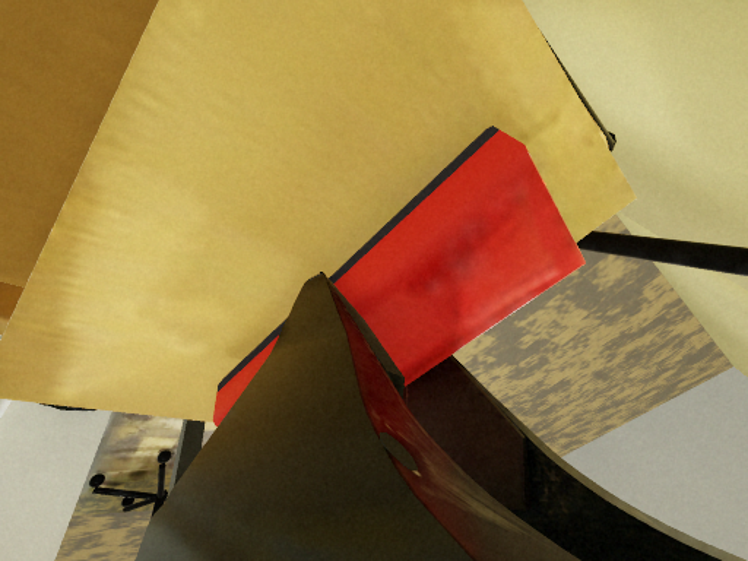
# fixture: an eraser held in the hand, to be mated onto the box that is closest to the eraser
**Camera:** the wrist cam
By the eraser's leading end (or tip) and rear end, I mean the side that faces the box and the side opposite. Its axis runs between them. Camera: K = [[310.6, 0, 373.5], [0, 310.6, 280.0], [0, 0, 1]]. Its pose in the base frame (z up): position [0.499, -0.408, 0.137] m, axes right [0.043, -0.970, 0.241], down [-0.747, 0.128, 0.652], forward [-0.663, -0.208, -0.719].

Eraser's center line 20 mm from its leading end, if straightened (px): (388, 344)
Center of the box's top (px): (327, 291)
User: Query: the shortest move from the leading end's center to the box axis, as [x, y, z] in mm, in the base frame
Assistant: [3.6, 18.7, 0.0]
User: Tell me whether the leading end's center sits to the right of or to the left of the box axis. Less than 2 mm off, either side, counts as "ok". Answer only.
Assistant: Right
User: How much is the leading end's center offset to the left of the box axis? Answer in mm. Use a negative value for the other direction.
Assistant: -17.7
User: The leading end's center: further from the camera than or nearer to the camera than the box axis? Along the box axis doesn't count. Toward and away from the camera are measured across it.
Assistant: Further
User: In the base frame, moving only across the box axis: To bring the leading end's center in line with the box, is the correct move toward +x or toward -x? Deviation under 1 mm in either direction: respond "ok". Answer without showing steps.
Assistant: +x
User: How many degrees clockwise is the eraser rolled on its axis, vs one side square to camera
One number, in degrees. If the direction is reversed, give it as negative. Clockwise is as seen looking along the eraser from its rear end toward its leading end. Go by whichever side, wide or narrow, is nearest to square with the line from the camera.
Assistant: -32
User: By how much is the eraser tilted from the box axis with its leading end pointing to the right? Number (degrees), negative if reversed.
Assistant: 1
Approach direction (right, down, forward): [-0.24, -0.65, 0.72]
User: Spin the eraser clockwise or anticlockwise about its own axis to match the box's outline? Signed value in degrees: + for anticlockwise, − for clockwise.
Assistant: 1
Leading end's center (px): (375, 306)
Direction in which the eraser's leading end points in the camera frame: [-0.22, -0.66, 0.72]
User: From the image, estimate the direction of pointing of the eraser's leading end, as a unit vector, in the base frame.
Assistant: [0.00, -0.02, -1.00]
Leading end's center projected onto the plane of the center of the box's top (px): (370, 291)
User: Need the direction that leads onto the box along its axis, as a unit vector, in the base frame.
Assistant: [0.00, 0.00, -1.00]
